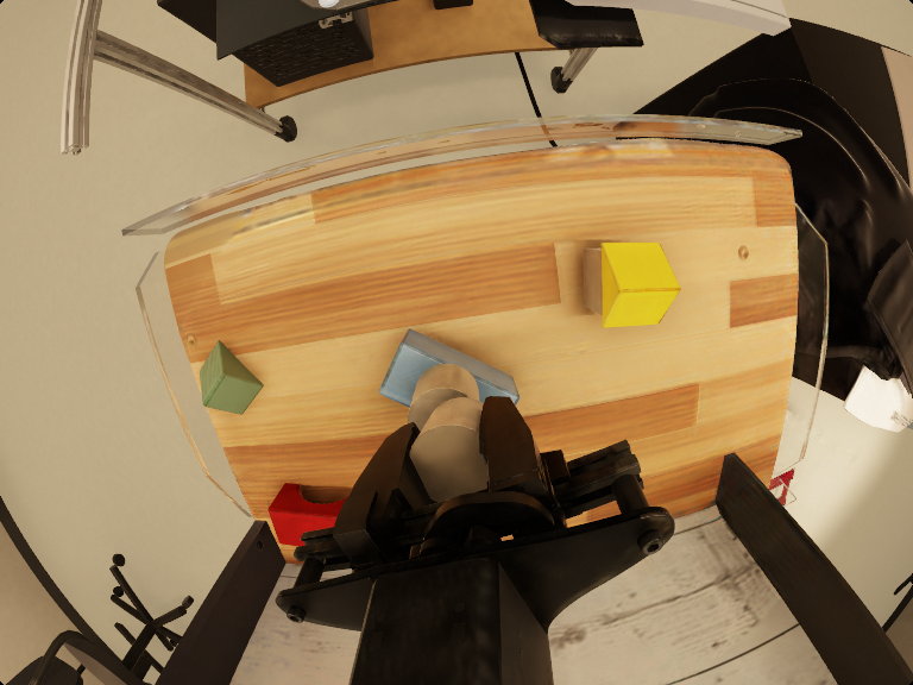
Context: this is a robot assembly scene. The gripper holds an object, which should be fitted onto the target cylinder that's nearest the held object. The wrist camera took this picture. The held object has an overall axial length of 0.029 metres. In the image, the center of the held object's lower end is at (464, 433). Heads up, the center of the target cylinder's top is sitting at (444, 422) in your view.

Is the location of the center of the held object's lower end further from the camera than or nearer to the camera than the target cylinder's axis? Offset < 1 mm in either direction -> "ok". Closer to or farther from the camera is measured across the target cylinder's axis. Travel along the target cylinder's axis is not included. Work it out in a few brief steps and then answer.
Leading end at (464, 433), target cylinder at (444, 422)
Gap along the axis ≈ 5.6 mm
Pushed straight on, it lands at (464, 426)
Its miss has a component of 3.1 px further from the camera
Scale that way ≈ 2.29 px/mm
Offset = 3.1 / 2.29 = 1.4 mm
Answer: further

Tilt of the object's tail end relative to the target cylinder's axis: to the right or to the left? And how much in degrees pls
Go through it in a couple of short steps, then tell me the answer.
Leading end at (464, 433)
20 mm back along its center line: (457, 455)
If it were straight, that would be at (464, 462)
The difference has a component of 7.8 px to the left
At about 3.06 px/mm, that's 7.8 / 3.06 = 2.5 mm
Its tail end leans asin(2.5 / 20) = 7° that way, so its leading end points to the right
Answer: left, 7°

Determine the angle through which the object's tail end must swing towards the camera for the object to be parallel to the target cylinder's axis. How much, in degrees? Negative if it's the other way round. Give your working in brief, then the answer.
If it were straight, the object would be seen about 29° from end-on
It's seen about 23° from end-on
Its tail end leans 29 - 23 = 6° nearer to the camera, so its leading end points further from the camera
Answer: -6

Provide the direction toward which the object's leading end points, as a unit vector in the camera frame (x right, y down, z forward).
[0.14, -0.14, 0.98]

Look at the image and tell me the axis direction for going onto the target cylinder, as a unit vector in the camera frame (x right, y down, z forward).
[0.02, -0.26, 0.96]
